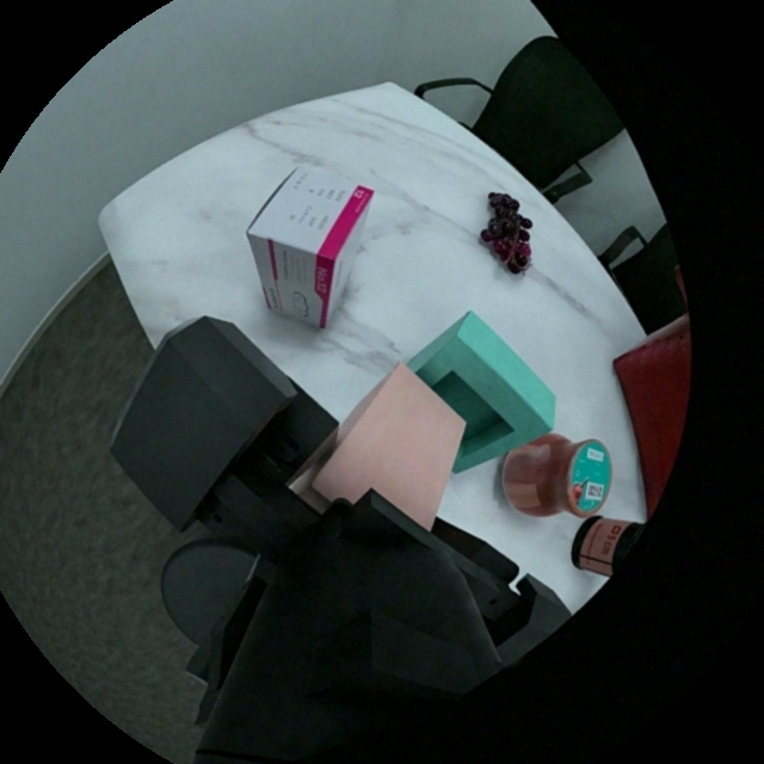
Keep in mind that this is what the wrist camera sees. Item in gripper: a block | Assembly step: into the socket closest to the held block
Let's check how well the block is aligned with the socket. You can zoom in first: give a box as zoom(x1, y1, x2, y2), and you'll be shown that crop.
zoom(250, 290, 560, 600)
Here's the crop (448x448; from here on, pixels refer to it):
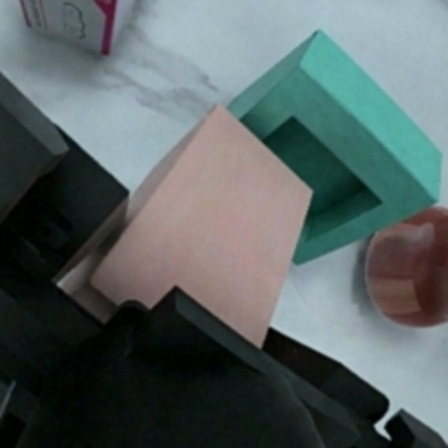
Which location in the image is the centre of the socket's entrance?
(299, 187)
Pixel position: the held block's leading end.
(229, 178)
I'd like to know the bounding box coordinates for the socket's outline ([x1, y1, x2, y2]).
[220, 115, 385, 243]
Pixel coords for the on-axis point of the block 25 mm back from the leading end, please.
(210, 212)
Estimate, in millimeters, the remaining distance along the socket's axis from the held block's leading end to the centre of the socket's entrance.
11 mm
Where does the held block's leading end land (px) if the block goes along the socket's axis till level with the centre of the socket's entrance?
(238, 164)
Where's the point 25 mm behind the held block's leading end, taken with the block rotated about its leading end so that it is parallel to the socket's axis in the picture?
(206, 215)
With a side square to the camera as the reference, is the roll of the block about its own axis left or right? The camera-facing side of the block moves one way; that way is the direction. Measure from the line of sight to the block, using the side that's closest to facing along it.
right
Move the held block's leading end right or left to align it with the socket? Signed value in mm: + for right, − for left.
32
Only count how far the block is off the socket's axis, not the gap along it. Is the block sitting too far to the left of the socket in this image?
Yes
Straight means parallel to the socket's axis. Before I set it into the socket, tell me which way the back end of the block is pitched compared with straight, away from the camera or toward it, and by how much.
Toward the camera by 7°
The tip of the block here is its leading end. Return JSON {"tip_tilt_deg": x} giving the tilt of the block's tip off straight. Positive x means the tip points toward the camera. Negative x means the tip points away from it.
{"tip_tilt_deg": -7}
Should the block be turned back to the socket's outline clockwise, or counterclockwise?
counterclockwise
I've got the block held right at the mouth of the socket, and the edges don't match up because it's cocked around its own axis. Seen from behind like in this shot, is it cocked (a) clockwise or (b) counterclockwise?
a
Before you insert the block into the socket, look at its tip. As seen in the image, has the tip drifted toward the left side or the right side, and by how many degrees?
The left side, 3 degrees
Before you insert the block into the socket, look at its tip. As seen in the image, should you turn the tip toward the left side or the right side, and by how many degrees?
The right side, 3 degrees
